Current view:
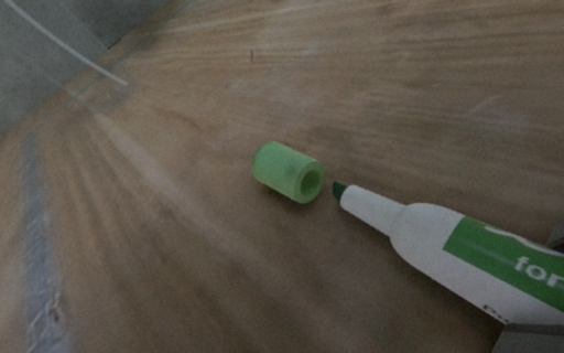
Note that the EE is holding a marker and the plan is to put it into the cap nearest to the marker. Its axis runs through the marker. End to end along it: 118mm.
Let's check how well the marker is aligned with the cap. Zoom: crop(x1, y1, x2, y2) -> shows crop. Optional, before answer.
crop(300, 100, 470, 270)
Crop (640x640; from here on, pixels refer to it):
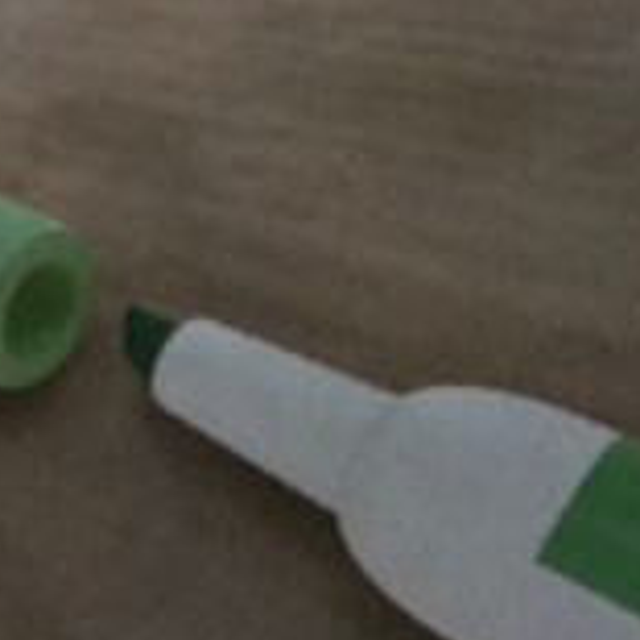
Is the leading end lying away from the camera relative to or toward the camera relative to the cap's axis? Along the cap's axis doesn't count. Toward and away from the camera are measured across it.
Away
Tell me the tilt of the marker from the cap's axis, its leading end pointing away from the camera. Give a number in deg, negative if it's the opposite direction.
+1.8
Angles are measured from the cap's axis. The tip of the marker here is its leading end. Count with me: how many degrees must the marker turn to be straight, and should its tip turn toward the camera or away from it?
1.8 degrees, toward the camera.
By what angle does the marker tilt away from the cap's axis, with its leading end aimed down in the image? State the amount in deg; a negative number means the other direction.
-0.8
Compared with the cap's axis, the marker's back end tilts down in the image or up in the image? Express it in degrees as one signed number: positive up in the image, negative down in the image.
-0.8
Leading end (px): (123, 319)
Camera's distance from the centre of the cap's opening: 8.3 cm
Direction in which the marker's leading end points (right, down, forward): [-0.63, -0.36, 0.69]
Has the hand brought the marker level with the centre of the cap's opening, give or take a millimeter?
No
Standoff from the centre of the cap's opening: 7 mm
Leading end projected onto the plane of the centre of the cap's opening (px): (66, 292)
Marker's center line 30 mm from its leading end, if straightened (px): (487, 493)
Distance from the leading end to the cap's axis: 3 mm
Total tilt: 2.0°
